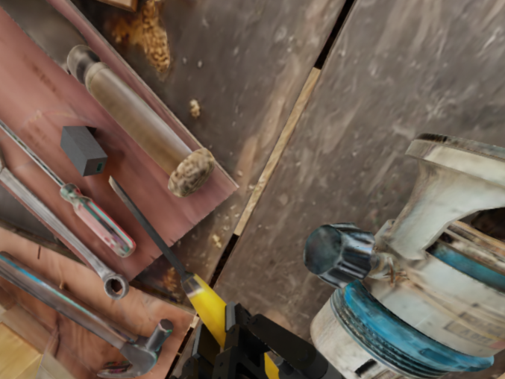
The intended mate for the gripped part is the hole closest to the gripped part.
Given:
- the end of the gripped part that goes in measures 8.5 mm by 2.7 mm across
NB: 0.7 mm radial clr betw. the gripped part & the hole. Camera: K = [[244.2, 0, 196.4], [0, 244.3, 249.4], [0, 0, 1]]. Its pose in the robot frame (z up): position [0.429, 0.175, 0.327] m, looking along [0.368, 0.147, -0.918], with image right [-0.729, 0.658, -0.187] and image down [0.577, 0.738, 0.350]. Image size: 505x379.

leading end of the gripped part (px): (109, 178)
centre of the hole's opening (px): (99, 167)
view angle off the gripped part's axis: 60°
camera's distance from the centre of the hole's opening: 25.3 cm
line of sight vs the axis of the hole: 57°
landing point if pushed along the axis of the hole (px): (100, 165)
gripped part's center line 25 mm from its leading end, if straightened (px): (125, 199)
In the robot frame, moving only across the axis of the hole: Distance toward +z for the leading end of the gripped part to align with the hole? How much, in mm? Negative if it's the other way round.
-0.7
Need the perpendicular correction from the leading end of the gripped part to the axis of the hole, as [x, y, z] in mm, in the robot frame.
[2.3, 0.3, -0.7]
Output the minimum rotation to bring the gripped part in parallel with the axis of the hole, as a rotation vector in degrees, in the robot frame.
[1, 0, -1]
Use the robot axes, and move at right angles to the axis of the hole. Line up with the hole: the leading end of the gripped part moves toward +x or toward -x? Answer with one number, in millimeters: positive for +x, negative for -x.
2.3
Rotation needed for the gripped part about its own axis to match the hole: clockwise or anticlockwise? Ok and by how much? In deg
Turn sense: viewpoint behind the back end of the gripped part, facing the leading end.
Hard to tell from this view: probably between 24° clockwise and 17° anticlockwise. A closer look or another angle would help.
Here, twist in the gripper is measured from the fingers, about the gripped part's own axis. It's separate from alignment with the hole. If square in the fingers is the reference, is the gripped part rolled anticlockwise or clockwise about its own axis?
anticlockwise
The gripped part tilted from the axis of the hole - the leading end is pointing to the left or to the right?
left
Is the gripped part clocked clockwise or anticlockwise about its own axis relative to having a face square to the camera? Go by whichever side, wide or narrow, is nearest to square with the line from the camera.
clockwise
